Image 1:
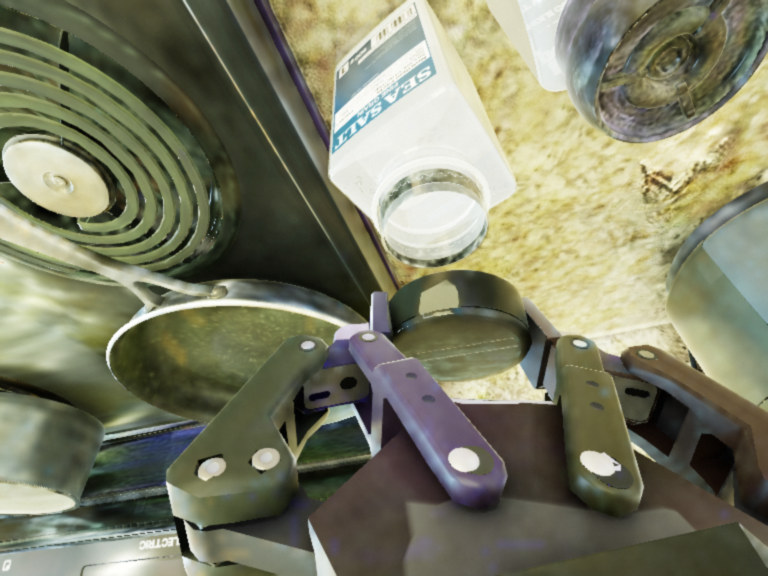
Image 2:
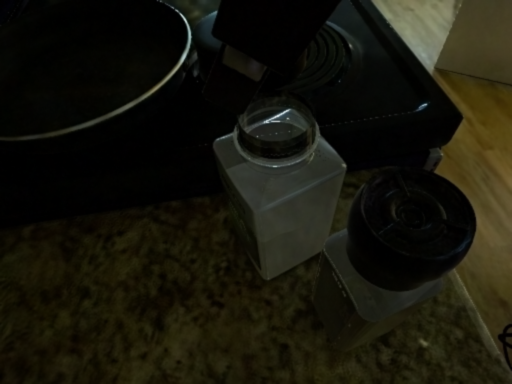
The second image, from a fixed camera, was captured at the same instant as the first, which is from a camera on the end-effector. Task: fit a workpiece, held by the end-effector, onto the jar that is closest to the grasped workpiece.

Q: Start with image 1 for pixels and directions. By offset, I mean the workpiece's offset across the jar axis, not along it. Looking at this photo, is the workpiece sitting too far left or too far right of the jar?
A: It's sitting too far right.
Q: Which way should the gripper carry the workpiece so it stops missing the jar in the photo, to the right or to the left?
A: It should carry it to the left.
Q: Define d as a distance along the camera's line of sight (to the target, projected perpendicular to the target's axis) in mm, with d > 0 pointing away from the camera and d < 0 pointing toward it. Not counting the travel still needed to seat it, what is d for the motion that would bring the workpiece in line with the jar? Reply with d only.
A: -11
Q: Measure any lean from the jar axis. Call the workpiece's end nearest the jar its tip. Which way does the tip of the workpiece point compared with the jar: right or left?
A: Right
